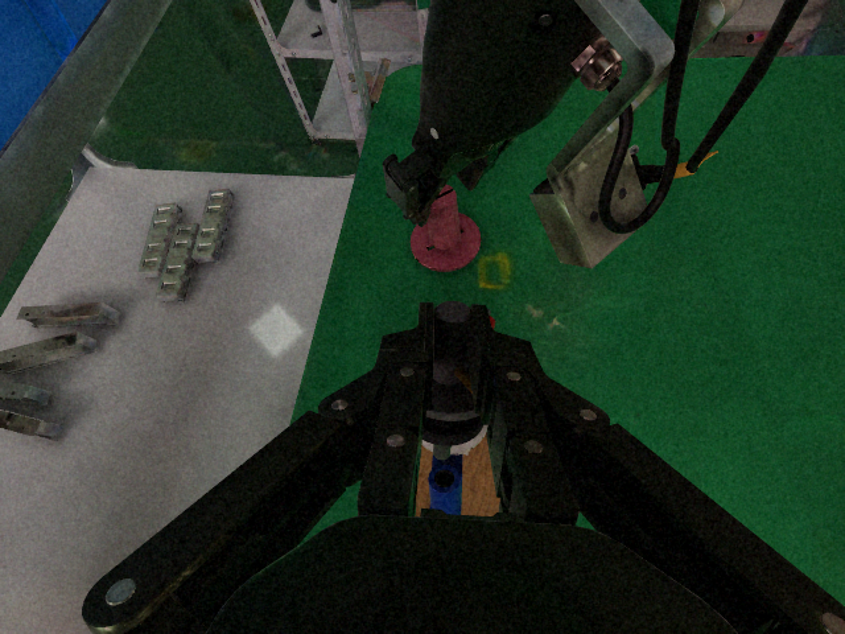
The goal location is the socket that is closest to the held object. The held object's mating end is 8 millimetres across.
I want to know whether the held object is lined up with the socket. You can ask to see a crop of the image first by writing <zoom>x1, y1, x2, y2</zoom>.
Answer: <zoom>360, 390, 510, 540</zoom>
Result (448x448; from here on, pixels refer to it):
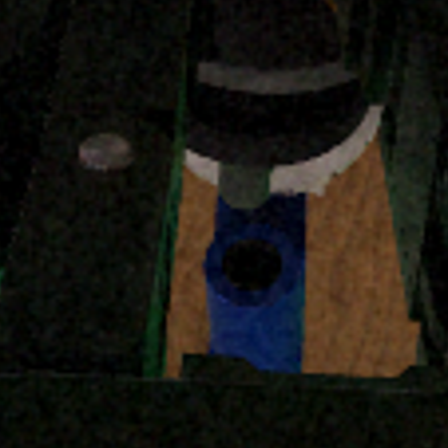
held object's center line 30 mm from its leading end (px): (255, 52)
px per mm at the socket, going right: 5.7
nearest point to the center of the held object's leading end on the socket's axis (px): (244, 146)
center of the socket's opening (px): (252, 264)
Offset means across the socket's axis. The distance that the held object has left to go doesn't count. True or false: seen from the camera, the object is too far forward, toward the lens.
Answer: True
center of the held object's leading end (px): (243, 191)
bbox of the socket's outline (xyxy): [227, 242, 277, 287]
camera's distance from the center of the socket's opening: 24.2 cm
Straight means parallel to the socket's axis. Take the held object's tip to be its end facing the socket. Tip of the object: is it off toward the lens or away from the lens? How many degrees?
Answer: Toward the lens, 4°
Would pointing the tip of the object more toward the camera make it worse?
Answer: Yes
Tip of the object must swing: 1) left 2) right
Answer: 2
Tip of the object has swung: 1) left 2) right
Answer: 1
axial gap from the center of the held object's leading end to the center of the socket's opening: 33 mm
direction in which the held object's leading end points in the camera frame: [-0.03, 0.83, 0.55]
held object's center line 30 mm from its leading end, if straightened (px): (234, 63)
